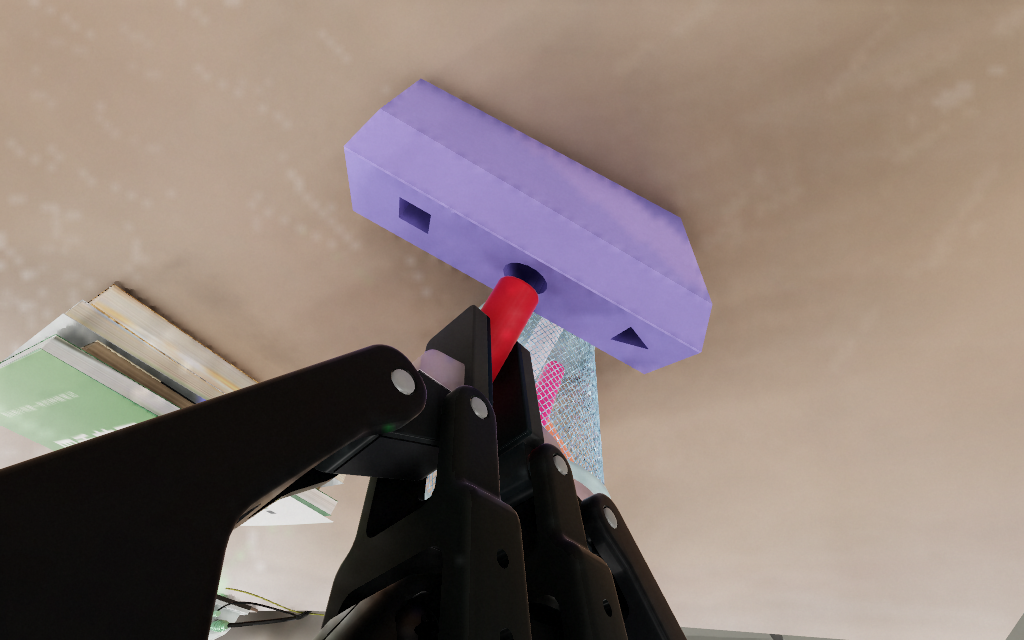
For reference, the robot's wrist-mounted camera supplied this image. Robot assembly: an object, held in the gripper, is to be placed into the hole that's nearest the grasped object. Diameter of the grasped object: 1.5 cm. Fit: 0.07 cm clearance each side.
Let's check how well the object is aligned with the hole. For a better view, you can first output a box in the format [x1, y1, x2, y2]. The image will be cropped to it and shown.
[470, 230, 600, 360]
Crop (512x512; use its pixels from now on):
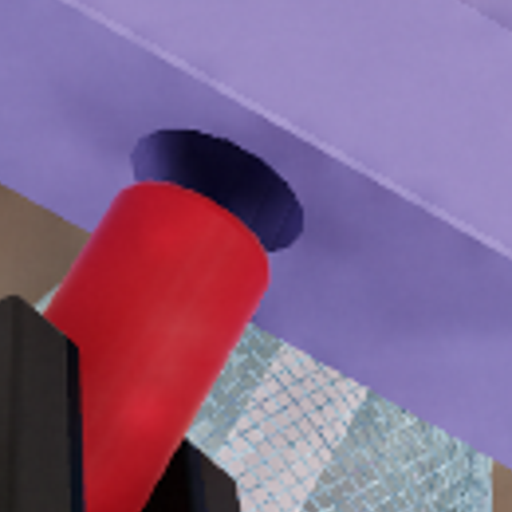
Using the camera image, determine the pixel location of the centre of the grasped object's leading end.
(198, 230)
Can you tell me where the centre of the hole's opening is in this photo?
(216, 193)
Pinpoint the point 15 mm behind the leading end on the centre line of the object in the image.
(113, 373)
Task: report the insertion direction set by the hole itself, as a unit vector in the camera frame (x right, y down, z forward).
[0.41, -0.80, 0.44]
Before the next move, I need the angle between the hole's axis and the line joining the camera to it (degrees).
57.9°
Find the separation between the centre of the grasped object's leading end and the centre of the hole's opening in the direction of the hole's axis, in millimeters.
5.6 mm
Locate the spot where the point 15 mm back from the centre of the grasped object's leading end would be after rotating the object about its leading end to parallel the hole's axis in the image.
(125, 372)
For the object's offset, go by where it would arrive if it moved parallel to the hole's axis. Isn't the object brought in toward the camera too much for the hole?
Yes
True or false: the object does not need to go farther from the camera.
False
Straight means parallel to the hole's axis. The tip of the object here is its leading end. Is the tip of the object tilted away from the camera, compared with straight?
No
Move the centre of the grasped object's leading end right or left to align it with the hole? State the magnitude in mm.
Left, 0.1 mm
